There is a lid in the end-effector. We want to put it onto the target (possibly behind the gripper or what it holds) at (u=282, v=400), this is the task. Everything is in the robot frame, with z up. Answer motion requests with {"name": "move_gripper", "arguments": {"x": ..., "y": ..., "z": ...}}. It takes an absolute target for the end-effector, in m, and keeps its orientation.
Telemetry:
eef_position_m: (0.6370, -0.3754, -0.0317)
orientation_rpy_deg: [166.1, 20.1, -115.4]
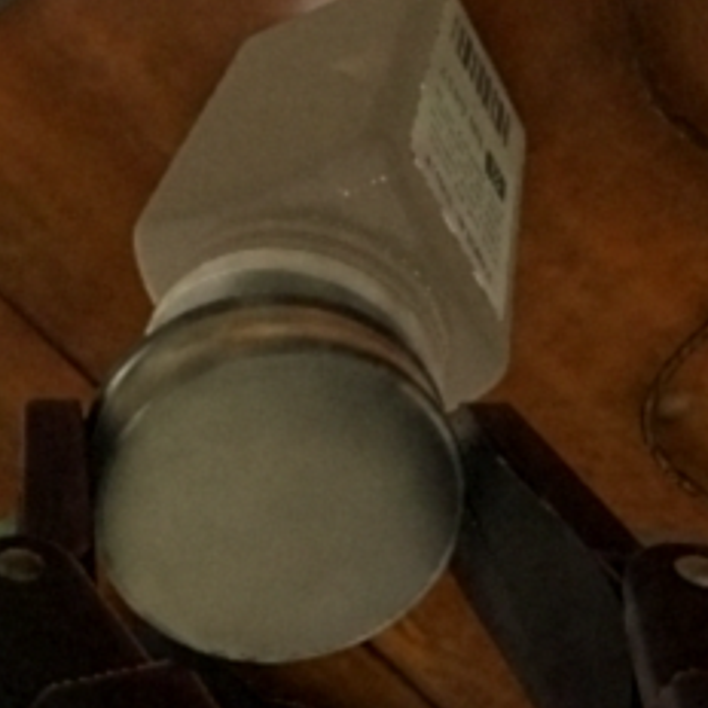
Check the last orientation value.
[166.1, 20.1, -115.4]
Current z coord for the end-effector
-0.0317
